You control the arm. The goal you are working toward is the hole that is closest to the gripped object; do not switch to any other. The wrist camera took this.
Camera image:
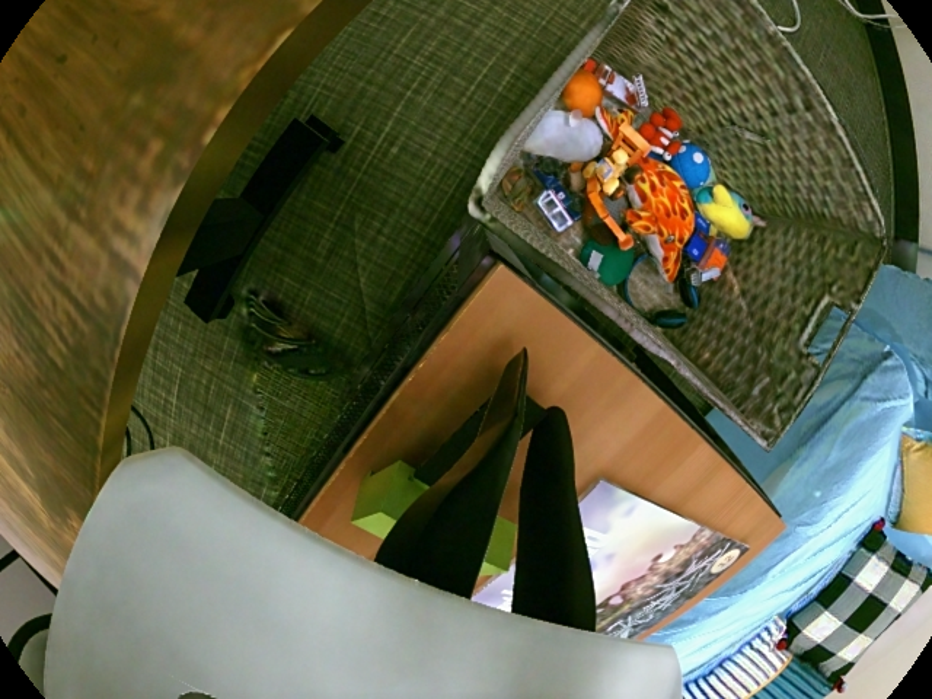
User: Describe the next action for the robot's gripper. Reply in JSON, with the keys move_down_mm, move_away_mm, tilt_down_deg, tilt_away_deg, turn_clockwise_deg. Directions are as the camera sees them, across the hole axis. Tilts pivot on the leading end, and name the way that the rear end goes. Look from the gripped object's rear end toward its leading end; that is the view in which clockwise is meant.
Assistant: {"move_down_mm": 0.5, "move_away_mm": -0.4, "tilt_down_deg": 17, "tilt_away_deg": -20, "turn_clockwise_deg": 0}
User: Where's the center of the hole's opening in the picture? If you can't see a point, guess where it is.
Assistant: (430, 489)
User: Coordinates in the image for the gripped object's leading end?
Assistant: (432, 487)
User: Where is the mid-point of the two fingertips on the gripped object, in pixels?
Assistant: (535, 381)
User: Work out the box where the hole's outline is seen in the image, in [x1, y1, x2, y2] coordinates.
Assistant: [407, 474, 451, 503]
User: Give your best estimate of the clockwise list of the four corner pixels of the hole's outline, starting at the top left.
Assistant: (409, 474), (451, 498), (450, 503), (407, 479)
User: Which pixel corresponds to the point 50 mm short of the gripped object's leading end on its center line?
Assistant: (502, 422)
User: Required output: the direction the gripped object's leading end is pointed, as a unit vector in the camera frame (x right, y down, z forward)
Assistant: [-0.66, 0.71, 0.25]
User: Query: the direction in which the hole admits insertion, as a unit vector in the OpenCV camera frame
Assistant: [-0.61, 0.49, 0.62]
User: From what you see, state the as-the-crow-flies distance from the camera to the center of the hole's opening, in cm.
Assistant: 19.2 cm
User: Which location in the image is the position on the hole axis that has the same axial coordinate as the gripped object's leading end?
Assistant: (432, 488)
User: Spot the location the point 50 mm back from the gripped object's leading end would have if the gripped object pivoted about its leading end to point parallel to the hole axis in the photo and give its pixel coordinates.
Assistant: (500, 458)
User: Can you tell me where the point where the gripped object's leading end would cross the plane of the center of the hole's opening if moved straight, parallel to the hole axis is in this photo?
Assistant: (430, 488)
